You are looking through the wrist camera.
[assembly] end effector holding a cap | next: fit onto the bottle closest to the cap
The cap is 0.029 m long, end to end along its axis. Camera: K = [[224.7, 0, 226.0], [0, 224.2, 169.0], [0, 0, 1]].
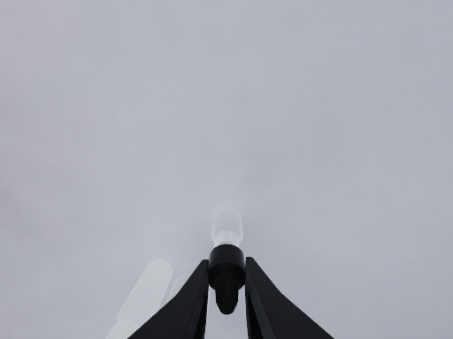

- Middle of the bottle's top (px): [226, 250]
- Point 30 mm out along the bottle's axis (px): [224, 288]
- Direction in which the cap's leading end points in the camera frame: [0.01, -0.32, 0.95]
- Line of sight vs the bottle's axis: 29 degrees
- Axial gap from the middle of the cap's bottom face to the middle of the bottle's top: 4.1 mm
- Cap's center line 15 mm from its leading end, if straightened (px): [226, 276]
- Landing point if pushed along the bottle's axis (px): [226, 254]

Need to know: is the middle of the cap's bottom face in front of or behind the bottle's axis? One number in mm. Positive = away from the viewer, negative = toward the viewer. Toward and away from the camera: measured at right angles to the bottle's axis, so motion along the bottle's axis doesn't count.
2.4

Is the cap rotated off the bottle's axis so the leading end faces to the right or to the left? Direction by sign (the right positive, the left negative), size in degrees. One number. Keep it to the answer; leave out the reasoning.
-1

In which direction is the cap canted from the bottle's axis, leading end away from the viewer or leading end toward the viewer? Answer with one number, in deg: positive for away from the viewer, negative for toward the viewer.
-10

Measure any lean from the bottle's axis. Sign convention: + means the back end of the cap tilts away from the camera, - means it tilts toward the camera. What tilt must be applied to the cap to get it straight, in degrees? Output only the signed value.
-10
